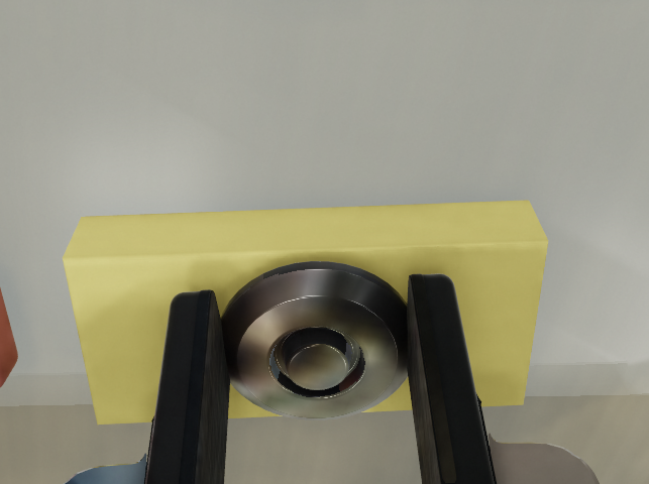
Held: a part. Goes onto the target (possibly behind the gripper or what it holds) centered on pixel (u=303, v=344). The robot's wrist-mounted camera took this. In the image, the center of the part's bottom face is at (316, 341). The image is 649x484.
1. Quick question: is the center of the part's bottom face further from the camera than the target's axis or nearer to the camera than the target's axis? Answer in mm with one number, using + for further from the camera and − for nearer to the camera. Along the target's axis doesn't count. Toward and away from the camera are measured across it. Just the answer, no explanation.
-3
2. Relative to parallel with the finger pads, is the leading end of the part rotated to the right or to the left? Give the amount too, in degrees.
0 deg
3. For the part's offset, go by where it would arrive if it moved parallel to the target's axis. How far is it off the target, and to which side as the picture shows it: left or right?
2 mm to the right
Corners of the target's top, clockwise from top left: (51, 260), (551, 245), (523, 417), (96, 425)
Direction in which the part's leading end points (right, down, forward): [0.01, -0.55, 0.83]
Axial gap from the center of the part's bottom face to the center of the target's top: 2 mm
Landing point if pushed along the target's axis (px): (316, 332)
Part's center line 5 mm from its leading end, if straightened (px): (316, 361)
